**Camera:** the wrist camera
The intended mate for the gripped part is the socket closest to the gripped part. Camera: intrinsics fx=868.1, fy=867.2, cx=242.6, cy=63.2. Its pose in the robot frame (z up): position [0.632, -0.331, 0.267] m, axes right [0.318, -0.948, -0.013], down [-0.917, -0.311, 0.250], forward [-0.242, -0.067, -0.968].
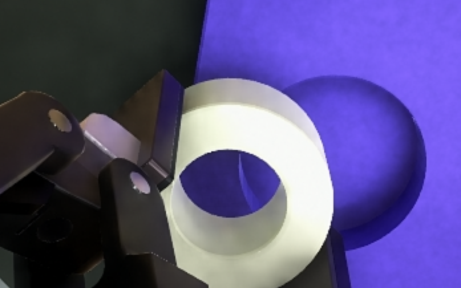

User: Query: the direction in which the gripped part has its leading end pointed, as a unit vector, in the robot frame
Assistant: [0.00, 0.01, -1.00]
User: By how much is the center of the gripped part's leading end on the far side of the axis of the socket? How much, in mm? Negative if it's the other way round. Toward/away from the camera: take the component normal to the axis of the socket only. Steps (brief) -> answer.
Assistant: Leading end at [230, 169], socket at [332, 166]
Gap along the axis ≈ 14.0 mm
Pushed straight in, it lands at [231, 148]
Its miss has a component of 26.0 px toward the camera
Scale that way ≈ 3.84 px/mm
Offset = 26.0 / 3.84 = 6.8 mm
So: -6.8
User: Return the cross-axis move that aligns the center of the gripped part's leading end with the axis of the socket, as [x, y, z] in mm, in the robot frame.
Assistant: [3.6, -24.8, 0.0]
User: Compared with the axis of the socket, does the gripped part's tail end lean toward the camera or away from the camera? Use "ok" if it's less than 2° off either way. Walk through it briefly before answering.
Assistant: Leading end at [230, 169]
20 mm back along its center line: [228, 205]
If it were straight, that would be at [227, 205]
The difference has a component of 0.4 px away from the camera
At about 4.5 px/mm, that's 0.4 / 4.5 = 0.1 mm
Its tail end leans asin(0.1 / 20) = 0° that way
So: ok
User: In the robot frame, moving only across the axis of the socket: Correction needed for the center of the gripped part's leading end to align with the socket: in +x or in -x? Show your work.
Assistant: Move right ≈ 24.1 mm, along [0.40, -0.91, 0.00]
Move away from the camera ≈ 6.8 mm, along [-0.91, -0.40, 0.00]
x: 24.1 × 0.4 + 6.8 × -0.91 = 3.5 mm
So: +x
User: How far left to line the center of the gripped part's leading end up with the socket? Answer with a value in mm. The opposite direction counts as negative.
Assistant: -24.1
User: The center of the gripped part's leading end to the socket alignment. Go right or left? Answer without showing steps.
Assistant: Right
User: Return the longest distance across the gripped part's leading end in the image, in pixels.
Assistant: 190 px
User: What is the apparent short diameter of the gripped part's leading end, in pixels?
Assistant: 179 px
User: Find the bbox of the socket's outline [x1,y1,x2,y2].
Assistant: [239, 75, 426, 251]
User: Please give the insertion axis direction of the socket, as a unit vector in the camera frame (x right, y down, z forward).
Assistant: [0.01, -0.25, 0.97]
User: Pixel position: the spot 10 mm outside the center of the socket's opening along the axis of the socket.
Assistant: [336, 181]
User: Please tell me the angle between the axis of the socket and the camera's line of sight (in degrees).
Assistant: 22°
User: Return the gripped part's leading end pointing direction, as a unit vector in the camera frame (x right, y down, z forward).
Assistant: [0.01, -0.25, 0.97]
